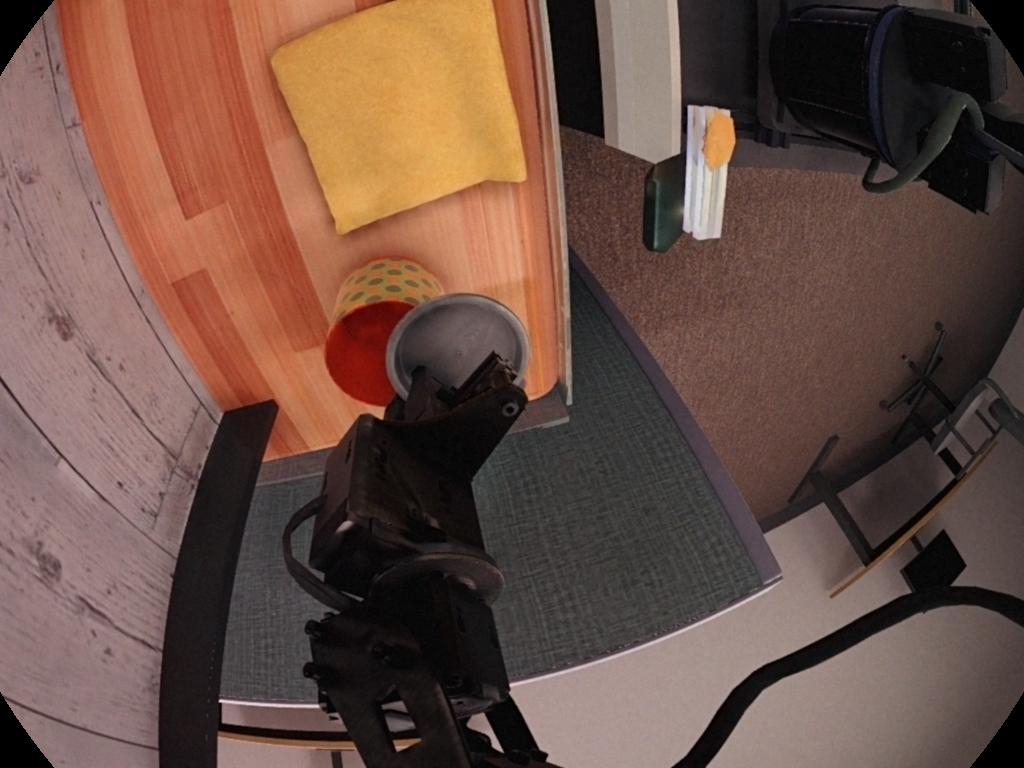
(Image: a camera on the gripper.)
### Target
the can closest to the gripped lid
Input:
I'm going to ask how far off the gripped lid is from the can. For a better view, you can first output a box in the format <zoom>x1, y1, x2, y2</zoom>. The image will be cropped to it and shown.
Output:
<zoom>280, 190, 710, 620</zoom>
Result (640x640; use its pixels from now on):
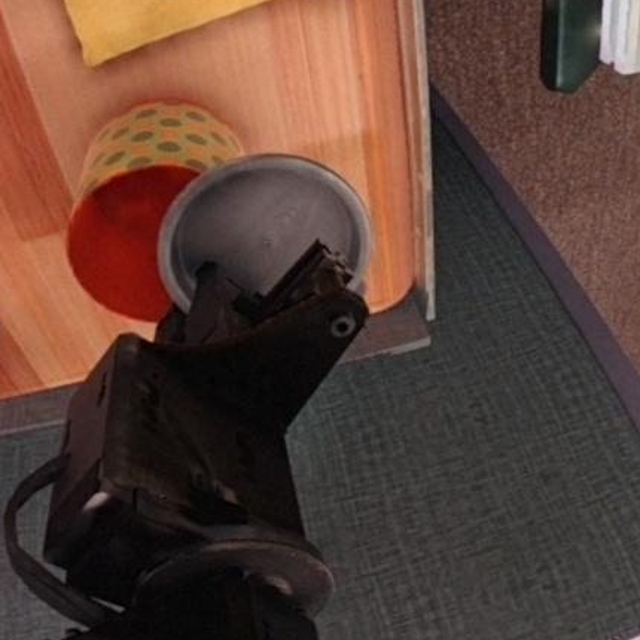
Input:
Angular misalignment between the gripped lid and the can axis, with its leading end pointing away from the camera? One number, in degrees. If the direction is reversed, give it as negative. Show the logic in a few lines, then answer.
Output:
If it were straight, the gripped lid would be seen about 37° from end-on
It's seen about 33° from end-on
Its rear end leans 37 - 33 = 4° towards the camera, so its leading end points away from the camera
=> +4
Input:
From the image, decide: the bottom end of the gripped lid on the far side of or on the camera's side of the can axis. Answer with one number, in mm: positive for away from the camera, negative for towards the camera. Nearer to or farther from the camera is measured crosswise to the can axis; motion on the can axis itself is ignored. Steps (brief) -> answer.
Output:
Leading end at (264, 244), can at (163, 252)
Gap along the axis ≈ 6.4 mm
Pushed straight in, it lands at (262, 232)
Its miss has a component of 11.0 px towards the camera
Scale that way ≈ 2.54 px/mm
Offset = 11.0 / 2.54 = 4.3 mm
=> -4.3
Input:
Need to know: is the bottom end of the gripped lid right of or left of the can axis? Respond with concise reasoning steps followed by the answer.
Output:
Leading end at (264, 244), can at (163, 252)
Gap along the axis ≈ 6.4 mm
Pushed straight in, it lands at (262, 232)
Its miss has a component of 100.7 px right
Scale that way ≈ 3.11 px/mm
Offset = 100.7 / 3.11 = 32.4 mm
=> Right
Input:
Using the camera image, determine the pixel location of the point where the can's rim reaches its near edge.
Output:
(152, 167)
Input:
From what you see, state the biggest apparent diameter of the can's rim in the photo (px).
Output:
188 px
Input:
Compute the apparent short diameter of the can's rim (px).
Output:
154 px
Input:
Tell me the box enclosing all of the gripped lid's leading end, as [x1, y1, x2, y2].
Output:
[175, 162, 351, 313]
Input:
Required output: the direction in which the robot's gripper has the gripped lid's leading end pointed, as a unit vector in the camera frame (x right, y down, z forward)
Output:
[-0.21, -0.59, 0.78]
